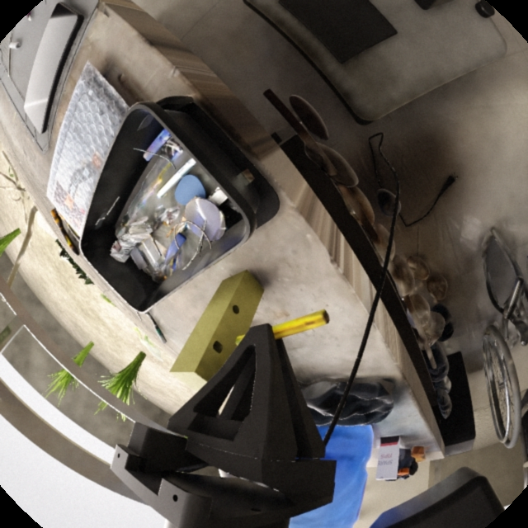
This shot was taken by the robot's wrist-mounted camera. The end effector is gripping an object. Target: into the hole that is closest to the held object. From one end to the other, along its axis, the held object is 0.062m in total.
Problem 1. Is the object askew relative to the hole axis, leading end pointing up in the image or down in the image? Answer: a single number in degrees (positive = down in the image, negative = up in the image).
3.7

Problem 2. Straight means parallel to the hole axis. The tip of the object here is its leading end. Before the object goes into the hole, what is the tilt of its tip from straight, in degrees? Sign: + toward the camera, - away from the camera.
+5.5°

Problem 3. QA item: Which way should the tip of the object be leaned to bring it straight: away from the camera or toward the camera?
The tip should be leaned 5.5° away from the camera.
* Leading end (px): (238, 342)
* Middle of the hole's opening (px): (218, 347)
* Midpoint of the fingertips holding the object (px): (265, 329)
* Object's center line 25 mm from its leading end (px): (270, 334)
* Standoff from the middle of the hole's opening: 20.8 mm
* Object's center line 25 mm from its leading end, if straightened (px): (268, 337)
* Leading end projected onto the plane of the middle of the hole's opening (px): (218, 346)
